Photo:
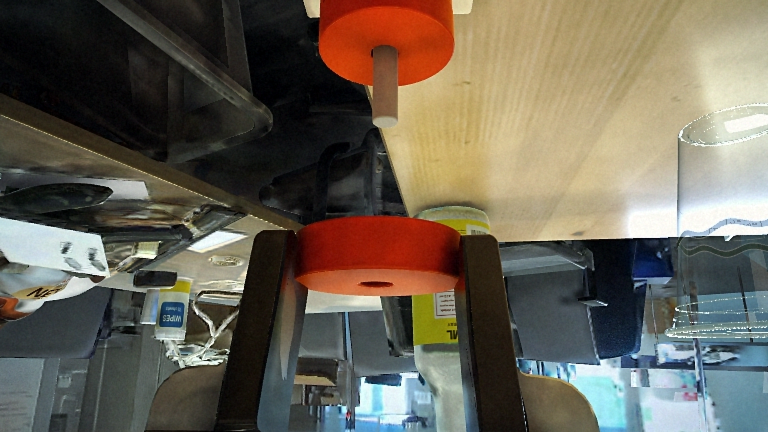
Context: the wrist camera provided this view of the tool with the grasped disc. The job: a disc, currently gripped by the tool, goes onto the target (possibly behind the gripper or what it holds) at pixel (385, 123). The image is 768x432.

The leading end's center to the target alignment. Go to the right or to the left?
right

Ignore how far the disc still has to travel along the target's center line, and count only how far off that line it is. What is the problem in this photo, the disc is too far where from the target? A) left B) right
A

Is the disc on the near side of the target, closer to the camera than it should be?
Yes

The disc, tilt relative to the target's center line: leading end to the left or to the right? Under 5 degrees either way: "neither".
neither

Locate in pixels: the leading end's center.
[378, 238]

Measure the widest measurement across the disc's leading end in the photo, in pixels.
168 px

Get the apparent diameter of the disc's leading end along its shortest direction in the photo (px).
42 px

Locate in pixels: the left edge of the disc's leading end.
[295, 238]

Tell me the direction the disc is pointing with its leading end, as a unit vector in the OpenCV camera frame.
[0.01, -0.96, 0.29]

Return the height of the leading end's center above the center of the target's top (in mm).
34.0 mm

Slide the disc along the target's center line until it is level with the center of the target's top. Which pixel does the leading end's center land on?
[379, 101]

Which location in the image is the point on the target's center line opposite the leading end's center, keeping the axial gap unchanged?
[385, 250]
